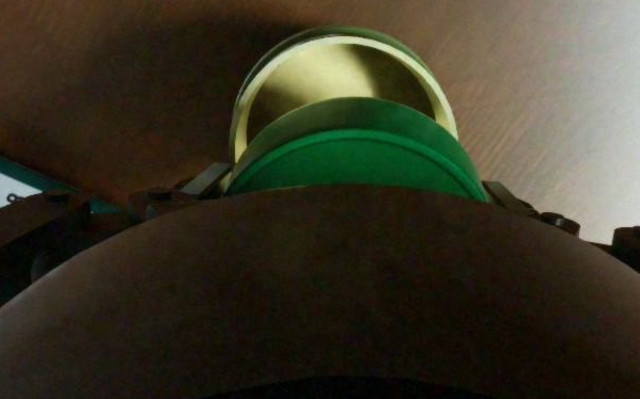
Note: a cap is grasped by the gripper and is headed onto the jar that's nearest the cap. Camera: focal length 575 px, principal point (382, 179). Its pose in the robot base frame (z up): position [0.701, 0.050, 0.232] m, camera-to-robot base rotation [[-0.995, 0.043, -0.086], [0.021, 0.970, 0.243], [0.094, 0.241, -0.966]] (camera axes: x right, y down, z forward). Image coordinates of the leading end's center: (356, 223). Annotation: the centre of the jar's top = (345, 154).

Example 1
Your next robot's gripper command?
Swing the cap's back end 4° right and 9° up in the image, pivoting on its leading end. Shift the cap 2 mm left and 17 mm up in the image. Then push it straight on.
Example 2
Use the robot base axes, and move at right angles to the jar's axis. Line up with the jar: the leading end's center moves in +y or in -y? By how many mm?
17 mm -y
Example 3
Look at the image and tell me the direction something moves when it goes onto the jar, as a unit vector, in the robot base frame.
[0.00, 0.00, -1.00]
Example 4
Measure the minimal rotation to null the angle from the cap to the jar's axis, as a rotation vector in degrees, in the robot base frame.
[9, -4, 0]
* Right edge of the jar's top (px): (459, 152)
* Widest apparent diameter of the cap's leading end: 262 px
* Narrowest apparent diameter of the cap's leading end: 232 px
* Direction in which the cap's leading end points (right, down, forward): [-0.03, -0.39, 0.92]
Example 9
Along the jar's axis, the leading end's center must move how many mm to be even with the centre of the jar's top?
Can't tell exactly from nearly end-on: probably 0 to 14 mm. A look from the side would settle it.
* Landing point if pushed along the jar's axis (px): (354, 214)
